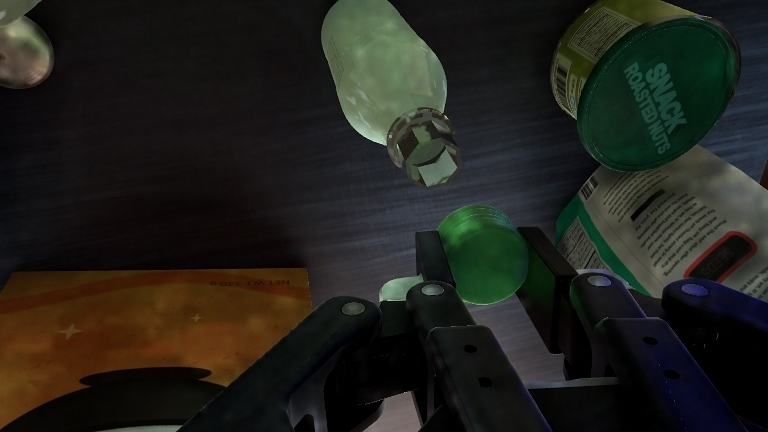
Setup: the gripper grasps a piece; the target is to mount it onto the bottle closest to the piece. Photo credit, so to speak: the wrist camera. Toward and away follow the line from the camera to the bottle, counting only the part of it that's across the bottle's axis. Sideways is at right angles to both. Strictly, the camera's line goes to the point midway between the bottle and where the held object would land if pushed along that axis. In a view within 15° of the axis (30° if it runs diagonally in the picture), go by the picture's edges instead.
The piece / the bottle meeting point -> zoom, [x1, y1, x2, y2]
[380, 60, 630, 310]
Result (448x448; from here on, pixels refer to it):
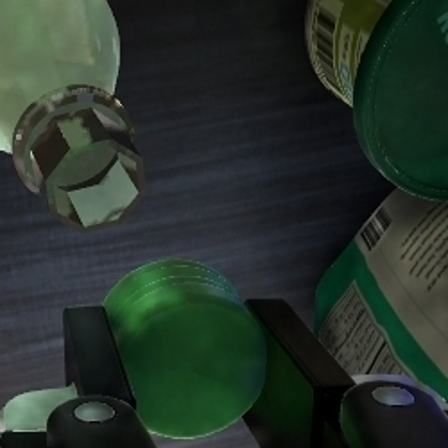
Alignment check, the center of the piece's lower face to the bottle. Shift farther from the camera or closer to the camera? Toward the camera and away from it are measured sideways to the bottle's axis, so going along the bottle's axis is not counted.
closer
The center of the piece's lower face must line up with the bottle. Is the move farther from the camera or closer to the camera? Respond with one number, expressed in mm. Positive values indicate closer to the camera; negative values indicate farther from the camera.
12.4
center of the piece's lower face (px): [167, 325]
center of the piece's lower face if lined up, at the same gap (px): [144, 274]
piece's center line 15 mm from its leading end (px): [187, 362]
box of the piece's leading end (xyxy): [94, 256, 239, 390]
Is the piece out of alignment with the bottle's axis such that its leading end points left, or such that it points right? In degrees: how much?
0 degrees
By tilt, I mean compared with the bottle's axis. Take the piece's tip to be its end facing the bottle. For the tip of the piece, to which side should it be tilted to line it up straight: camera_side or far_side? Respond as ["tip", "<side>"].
["tip", "camera_side"]
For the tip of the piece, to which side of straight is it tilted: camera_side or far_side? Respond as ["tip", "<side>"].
["tip", "far_side"]
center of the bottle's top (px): [96, 187]
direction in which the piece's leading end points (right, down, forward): [-0.06, -0.35, 0.93]
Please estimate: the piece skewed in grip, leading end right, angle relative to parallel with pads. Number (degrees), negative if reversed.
-1
